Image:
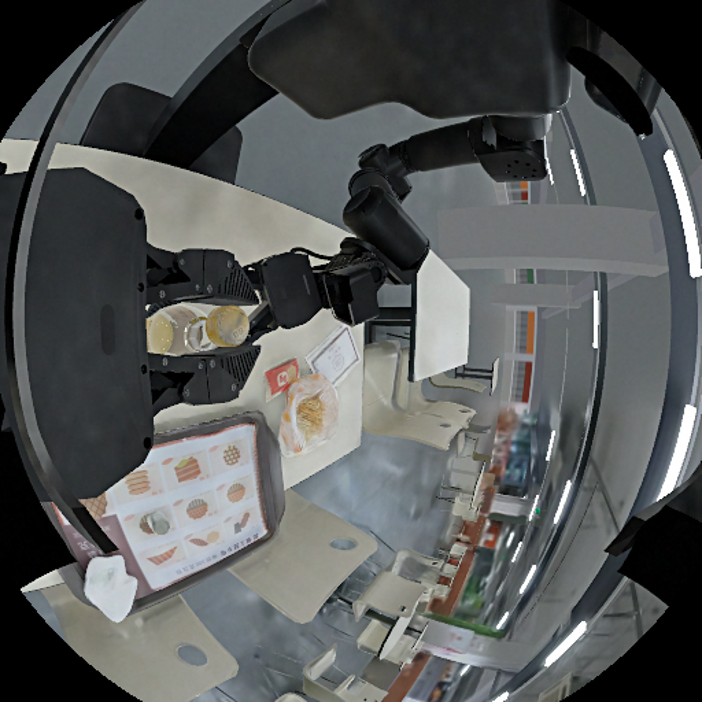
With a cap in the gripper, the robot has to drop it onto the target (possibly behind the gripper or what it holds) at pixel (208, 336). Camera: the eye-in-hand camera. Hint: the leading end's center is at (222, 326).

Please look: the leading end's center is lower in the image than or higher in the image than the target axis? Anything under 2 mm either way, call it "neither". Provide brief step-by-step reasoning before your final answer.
Leading end at (222, 326), target at (208, 336)
Gap along the axis ≈ 12.2 mm
Pushed straight on, it lands at (214, 326)
Its miss has a component of 9.1 px up in the image
Scale that way ≈ 1.27 px/mm
Offset = 9.1 / 1.27 = 7.2 mm
Answer: Higher
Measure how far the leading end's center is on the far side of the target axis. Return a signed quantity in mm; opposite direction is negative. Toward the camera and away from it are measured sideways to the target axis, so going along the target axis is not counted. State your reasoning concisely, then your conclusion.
Leading end at (222, 326), target at (208, 336)
Gap along the axis ≈ 12.2 mm
Pushed straight on, it lands at (214, 326)
Its miss has a component of 5.9 px away from the camera
Scale that way ≈ 1.08 px/mm
Offset = 5.9 / 1.08 = 5.5 mm
Answer: 5.5
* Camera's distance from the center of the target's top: 23.0 cm
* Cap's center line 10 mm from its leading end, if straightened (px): (228, 326)
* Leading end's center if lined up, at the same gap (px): (216, 336)
